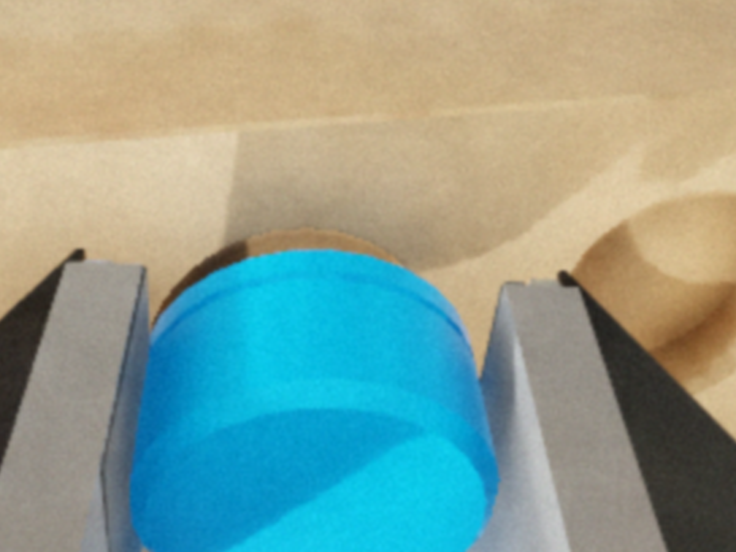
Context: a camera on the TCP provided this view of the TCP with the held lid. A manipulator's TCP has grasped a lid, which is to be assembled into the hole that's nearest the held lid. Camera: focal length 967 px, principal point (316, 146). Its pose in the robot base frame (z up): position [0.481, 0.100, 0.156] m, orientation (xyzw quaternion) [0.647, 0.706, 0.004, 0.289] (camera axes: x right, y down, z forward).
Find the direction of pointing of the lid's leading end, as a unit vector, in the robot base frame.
[-0.19, -0.44, -0.88]

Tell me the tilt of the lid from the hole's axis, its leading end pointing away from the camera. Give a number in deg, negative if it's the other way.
-6

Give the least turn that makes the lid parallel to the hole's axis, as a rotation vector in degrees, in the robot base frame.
[-7, -6, 4]

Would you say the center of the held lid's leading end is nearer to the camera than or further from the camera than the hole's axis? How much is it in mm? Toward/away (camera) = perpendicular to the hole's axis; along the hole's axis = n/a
8.9 mm nearer

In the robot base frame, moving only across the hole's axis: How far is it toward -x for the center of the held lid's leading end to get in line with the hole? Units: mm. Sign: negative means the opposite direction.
-9.0

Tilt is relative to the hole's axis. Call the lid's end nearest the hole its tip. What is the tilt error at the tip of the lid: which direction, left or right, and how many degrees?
Right, 9°

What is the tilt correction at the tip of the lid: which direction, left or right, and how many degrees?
Left, 9°

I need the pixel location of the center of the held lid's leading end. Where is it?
(308, 369)

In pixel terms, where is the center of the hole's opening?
(290, 348)

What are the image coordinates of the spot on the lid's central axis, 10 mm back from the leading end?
(312, 461)

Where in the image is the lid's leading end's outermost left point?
(148, 393)

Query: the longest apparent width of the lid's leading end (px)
328

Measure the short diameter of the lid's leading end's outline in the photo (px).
225

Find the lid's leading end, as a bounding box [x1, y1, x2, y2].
[143, 246, 471, 471]

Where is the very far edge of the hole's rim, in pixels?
(315, 447)

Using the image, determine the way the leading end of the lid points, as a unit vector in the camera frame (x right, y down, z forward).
[-0.05, -0.58, 0.82]

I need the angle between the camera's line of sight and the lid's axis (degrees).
48

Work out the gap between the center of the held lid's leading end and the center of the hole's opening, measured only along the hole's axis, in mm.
14.0

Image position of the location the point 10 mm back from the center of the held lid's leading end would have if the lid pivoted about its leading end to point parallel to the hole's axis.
(328, 449)

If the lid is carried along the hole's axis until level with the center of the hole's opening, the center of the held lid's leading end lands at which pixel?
(285, 280)

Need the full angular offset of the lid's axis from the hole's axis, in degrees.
10
